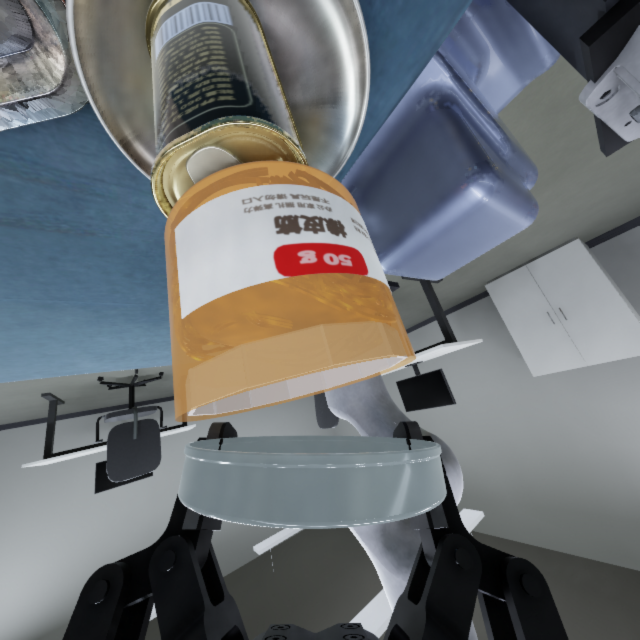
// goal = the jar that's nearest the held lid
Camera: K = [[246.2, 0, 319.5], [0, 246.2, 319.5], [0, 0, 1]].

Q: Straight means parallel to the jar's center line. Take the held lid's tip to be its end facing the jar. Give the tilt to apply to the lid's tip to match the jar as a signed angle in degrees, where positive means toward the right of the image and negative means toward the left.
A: -14°
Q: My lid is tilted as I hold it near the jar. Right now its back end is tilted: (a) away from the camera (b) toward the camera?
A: b
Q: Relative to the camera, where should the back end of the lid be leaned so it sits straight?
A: Away from the camera
